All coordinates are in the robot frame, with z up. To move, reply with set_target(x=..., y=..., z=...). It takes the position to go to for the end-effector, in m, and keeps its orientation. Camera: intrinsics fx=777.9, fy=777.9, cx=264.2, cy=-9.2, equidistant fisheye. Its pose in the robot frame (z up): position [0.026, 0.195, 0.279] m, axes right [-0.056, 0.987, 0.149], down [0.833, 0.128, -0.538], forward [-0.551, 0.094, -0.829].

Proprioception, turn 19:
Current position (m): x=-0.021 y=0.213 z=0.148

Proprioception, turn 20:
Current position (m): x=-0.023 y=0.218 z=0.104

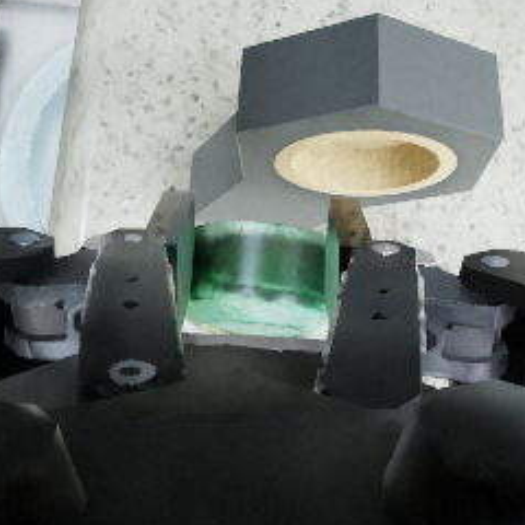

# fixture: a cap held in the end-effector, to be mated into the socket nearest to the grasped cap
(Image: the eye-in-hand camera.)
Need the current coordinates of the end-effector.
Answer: x=-0.023 y=0.218 z=0.104

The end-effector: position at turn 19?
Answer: x=-0.021 y=0.213 z=0.148
